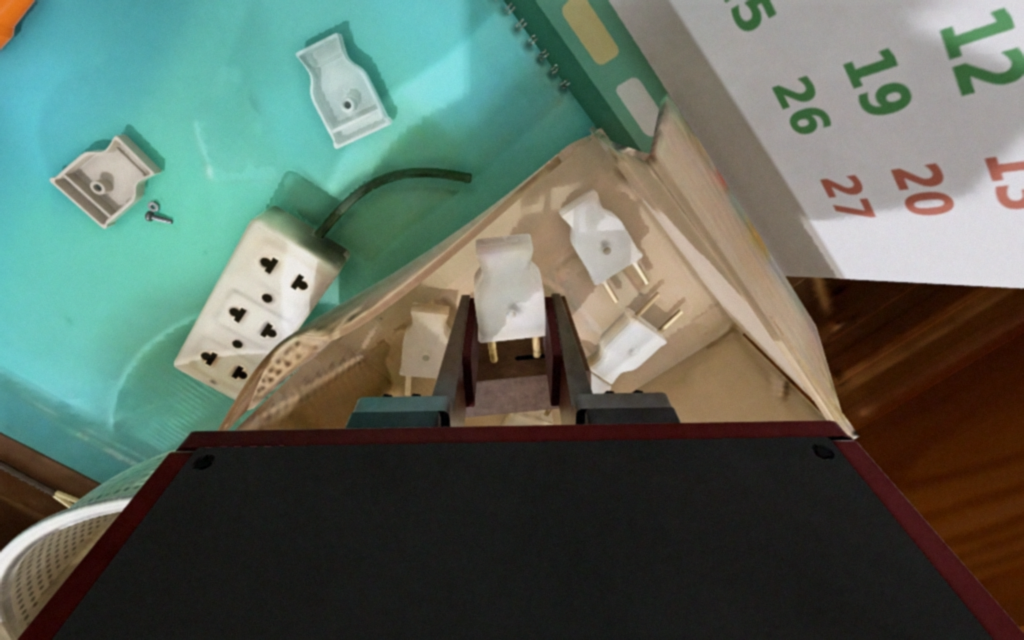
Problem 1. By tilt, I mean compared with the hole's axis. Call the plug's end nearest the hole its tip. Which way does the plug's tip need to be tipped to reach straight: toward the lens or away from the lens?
Toward the lens, by 14°.
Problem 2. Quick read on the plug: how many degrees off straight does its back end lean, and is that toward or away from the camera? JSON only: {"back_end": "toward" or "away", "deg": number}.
{"back_end": "toward", "deg": 14}
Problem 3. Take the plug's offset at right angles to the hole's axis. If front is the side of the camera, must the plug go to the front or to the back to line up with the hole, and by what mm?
To the back, 3 mm.
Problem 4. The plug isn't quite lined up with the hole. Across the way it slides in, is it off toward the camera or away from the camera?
toward
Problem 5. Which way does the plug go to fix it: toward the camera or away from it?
Away from the camera, 3 mm.
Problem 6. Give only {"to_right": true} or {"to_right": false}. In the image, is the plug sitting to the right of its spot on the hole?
{"to_right": false}
